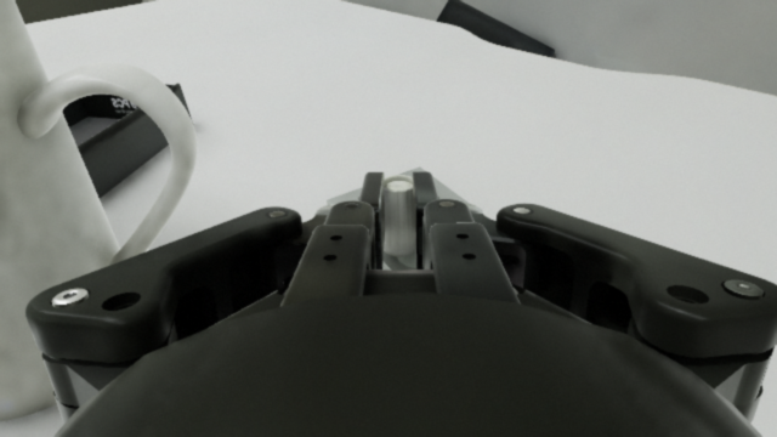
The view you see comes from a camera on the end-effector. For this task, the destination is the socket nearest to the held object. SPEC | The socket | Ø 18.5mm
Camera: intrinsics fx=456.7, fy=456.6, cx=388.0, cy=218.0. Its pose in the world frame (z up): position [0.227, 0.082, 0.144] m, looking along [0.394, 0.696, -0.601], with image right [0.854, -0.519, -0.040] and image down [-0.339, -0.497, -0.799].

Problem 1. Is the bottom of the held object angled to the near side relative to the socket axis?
Yes
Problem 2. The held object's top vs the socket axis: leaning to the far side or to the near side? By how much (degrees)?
Far side, 6°
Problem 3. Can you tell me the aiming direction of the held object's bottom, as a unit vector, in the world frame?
[-0.05, -0.09, -1.00]
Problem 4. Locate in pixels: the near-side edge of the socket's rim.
(420, 268)
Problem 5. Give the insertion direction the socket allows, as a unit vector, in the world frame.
[0.00, 0.00, -1.00]
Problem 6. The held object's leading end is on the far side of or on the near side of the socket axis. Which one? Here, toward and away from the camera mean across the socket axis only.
Far side
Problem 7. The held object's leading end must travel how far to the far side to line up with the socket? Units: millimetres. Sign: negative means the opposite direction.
-2
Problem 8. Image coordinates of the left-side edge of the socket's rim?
(395, 252)
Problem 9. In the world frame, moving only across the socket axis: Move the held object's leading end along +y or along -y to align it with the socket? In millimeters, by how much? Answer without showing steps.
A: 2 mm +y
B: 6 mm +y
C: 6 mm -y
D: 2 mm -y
C
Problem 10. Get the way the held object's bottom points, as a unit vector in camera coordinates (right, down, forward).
[0.04, 0.85, 0.52]
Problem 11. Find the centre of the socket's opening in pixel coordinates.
(419, 252)
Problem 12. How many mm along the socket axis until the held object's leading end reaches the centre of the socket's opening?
1 mm
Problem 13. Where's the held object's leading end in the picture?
(400, 246)
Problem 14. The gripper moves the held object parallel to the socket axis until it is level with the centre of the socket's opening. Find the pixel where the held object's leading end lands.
(400, 248)
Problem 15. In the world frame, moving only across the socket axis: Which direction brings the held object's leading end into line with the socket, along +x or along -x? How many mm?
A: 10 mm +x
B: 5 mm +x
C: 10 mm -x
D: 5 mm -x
B
